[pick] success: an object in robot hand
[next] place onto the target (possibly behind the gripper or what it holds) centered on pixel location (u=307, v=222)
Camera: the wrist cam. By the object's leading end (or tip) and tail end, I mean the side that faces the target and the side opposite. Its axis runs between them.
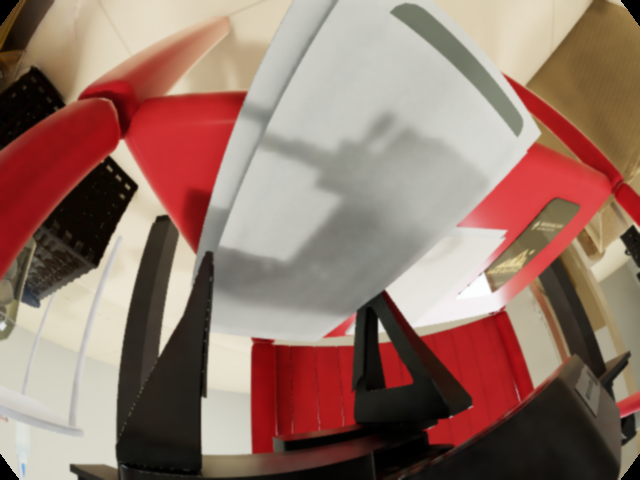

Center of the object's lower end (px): (329, 255)
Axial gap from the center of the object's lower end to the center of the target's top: 17.7 mm
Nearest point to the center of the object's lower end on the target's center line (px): (312, 256)
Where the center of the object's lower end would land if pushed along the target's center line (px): (323, 222)
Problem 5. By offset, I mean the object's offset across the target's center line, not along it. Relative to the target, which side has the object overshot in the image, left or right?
Right
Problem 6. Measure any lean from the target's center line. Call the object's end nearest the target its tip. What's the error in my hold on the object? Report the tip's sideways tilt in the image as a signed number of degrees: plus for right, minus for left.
-1.6°
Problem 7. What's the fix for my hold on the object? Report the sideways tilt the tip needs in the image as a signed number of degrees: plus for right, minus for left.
1.6°
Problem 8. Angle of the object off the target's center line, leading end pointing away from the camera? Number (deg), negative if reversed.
2.6
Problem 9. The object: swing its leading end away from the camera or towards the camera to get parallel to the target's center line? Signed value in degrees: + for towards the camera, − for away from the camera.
2.6
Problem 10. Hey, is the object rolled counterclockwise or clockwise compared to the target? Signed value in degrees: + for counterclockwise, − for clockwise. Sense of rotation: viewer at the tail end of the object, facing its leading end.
-0.9
